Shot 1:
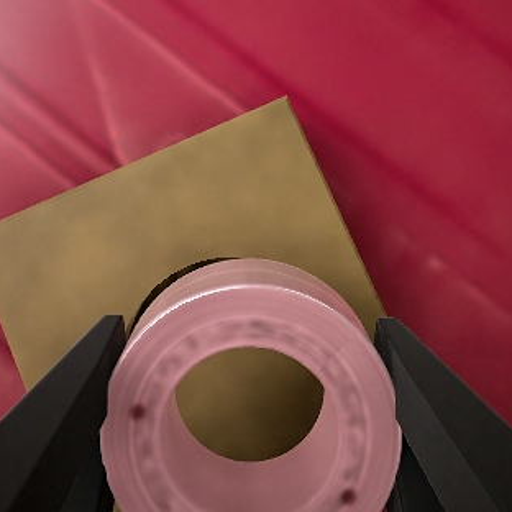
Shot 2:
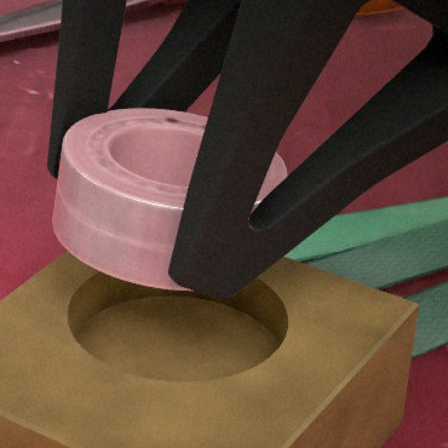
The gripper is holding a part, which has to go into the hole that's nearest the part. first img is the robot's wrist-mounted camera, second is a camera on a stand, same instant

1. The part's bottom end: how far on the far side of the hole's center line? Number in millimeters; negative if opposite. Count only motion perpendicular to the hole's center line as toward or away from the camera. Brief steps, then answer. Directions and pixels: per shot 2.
Shot 2: leading end at (161, 234), hole at (177, 315)
Shot 1: leading end at (249, 386), hole at (230, 373)
Let g be the gap along the axis, d the offset away from shot 2's camera, and s the offset to the right in shot 2
s ≈ -3.6 mm
In shot 2 it looks 14.9 mm out along the axis: 0.82 g + 0.57 d = 14.9
In shot 1 it looks 3.0 mm across the axis (right is positive): 0.83 d - 0.56 s = 3.0
Solving: g = 17.3 mm, d = 1.2 mm
So: 1.2
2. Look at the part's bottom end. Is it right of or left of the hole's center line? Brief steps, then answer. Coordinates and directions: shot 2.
Leading end at (161, 234), hole at (177, 315)
Gap along the axis ≈ 17.3 mm
Pushed straight in, it lands at (159, 310)
Its miss has a component of 18.6 px left
Scale that way ≈ 5.2 px/mm
Offset = 18.6 / 5.2 = 3.6 mm
So: Left
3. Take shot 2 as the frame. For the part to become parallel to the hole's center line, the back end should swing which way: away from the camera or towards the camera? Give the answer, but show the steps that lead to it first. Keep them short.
Leading end at (161, 234)
10 mm back along its center line: (170, 186)
If it were straight, that would be at (163, 188)
The difference has a component of 1.8 px away from the camera
At about 2.72 px/mm, that's 1.8 / 2.72 = 0.7 mm
Its back end leans asin(0.7 / 10) = 4° that way, so its leading end points towards the camera
So: Towards
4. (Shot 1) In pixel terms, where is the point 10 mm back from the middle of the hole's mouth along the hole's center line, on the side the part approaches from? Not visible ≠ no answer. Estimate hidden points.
(230, 388)
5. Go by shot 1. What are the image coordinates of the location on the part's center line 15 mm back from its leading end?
(250, 430)
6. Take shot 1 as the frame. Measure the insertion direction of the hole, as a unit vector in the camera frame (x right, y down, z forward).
[0.00, 0.13, 0.99]
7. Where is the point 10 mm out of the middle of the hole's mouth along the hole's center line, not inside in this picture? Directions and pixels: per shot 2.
(179, 271)
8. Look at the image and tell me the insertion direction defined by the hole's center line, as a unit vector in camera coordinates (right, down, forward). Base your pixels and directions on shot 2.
[-0.01, 0.85, 0.53]
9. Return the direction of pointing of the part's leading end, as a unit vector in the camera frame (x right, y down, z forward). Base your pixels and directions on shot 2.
[-0.13, 0.87, 0.48]
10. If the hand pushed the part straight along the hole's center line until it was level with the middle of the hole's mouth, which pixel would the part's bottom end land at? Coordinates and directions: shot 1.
(247, 360)
